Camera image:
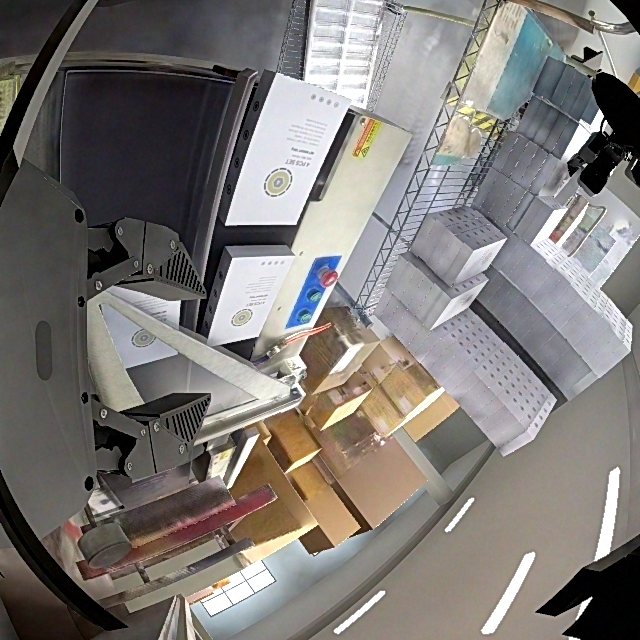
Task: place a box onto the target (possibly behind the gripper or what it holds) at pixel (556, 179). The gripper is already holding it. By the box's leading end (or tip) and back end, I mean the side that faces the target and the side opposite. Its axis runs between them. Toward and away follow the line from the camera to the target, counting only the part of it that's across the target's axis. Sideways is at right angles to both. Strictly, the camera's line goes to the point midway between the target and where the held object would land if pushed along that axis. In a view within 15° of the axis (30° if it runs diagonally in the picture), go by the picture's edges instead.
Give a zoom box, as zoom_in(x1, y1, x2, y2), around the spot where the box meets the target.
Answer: zoom_in(510, 150, 610, 250)
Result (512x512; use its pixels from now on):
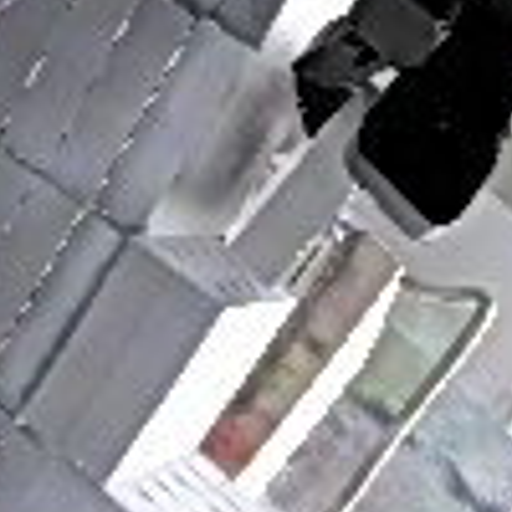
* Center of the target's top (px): (236, 152)
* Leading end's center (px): (290, 162)
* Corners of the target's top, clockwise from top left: (248, 48), (318, 79), (224, 236), (137, 238)
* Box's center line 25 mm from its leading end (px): (325, 196)
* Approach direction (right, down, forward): [-0.56, -0.71, 0.44]
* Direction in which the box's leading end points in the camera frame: [-0.66, -0.71, 0.23]
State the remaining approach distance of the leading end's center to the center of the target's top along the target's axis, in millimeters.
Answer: Can't tell exactly at this size: about 0 to 77 mm. A closer look would settle it.
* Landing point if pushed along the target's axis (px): (248, 130)
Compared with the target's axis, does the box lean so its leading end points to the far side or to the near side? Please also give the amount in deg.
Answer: Near side, 11.6°
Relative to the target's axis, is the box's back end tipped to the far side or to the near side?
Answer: Far side
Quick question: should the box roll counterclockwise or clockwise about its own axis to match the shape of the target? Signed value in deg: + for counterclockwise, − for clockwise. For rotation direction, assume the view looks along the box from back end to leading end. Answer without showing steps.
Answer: +7.4
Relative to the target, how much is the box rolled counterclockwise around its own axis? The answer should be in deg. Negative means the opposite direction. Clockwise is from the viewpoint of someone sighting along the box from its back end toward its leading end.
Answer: -7.4
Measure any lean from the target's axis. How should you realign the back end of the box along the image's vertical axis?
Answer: Tilt it up
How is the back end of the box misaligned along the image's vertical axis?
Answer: Tilted down
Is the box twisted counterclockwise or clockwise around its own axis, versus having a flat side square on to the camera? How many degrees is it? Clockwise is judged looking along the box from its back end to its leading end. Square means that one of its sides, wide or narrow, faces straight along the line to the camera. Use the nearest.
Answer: Clockwise, 1.6°
